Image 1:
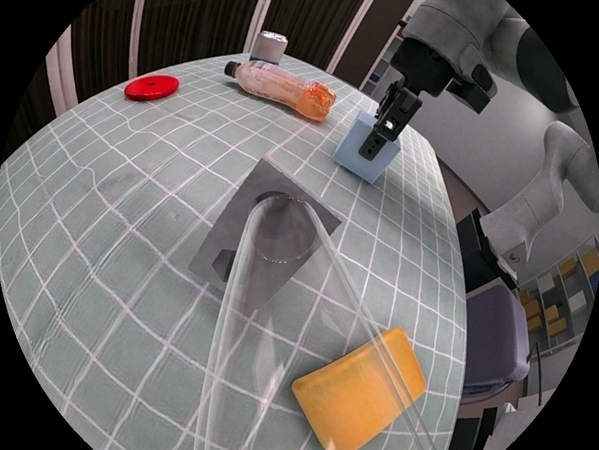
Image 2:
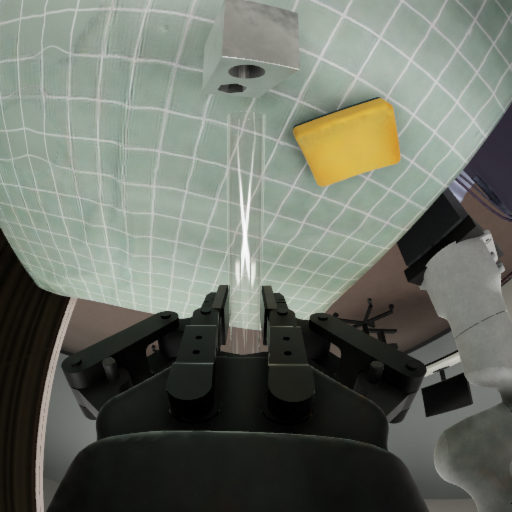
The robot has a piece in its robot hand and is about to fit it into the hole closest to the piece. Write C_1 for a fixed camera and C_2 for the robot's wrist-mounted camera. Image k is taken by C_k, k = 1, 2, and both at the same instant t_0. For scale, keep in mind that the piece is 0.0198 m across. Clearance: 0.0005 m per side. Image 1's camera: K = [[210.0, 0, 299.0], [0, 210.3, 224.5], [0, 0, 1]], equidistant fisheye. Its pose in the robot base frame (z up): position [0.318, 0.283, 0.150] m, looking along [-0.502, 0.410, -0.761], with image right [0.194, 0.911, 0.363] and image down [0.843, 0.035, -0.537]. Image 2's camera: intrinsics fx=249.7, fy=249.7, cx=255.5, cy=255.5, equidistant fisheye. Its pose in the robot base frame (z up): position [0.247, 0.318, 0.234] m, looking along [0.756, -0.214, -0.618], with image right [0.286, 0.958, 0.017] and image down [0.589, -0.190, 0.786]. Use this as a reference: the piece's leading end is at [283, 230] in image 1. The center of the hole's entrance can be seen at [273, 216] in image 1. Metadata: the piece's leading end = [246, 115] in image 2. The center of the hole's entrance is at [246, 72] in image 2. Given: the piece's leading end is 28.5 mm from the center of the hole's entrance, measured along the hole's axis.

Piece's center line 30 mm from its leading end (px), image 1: [291, 313]
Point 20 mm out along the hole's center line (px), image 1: [274, 236]
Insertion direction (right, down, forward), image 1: [-0.12, -0.36, 0.92]
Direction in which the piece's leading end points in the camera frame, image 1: [-0.11, -0.37, 0.92]
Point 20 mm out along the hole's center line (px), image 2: [246, 103]
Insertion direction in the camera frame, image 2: [0.01, -0.95, -0.31]
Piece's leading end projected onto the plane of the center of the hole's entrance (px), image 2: [247, 67]
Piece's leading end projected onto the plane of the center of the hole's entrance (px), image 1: [279, 202]
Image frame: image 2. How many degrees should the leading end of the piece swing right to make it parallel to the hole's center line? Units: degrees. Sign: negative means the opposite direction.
0
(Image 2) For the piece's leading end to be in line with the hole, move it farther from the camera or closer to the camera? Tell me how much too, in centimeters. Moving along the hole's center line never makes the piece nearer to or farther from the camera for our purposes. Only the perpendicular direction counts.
Farther, 0.61 cm
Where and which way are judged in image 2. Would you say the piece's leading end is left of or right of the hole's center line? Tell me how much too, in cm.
Right, 0.03 cm
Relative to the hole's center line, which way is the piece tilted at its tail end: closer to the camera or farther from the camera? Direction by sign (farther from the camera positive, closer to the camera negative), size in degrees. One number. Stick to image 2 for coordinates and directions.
1
